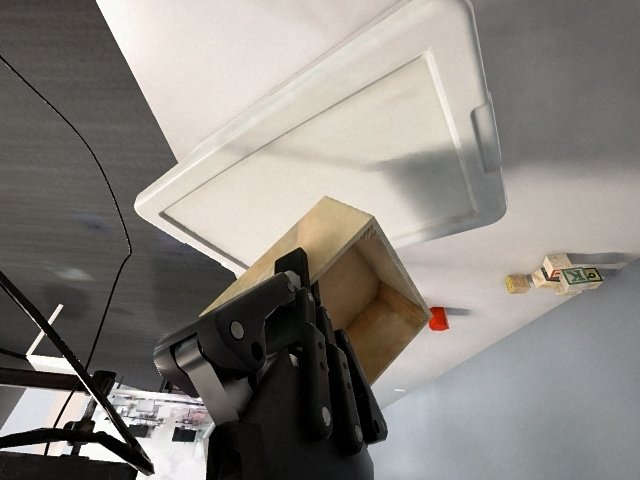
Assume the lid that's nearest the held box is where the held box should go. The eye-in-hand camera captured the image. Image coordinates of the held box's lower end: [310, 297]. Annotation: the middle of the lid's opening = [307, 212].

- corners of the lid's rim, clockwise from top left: [154, 210], [431, 47], [480, 215], [258, 278]
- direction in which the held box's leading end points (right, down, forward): [-0.48, -0.34, 0.81]
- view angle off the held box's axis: 43 deg
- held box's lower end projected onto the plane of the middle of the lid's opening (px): [317, 228]
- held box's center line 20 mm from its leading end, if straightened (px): [308, 318]
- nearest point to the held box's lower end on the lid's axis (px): [297, 284]

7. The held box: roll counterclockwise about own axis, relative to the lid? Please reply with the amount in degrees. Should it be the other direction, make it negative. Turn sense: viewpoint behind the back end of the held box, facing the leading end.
-4

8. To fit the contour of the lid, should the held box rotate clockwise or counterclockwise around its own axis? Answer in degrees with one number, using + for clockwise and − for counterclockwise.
-4

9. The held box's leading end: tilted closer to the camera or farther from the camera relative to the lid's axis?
farther

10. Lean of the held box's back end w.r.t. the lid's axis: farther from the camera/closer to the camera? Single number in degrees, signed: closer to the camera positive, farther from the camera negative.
35

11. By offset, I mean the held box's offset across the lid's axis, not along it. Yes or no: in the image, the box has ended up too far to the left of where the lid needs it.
No

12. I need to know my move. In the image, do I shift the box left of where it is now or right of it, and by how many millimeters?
Left of it, 12.3 mm

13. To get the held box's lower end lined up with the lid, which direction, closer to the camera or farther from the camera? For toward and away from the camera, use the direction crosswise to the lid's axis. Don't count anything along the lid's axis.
closer

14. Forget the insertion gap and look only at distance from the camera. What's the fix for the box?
Move it toward the camera.
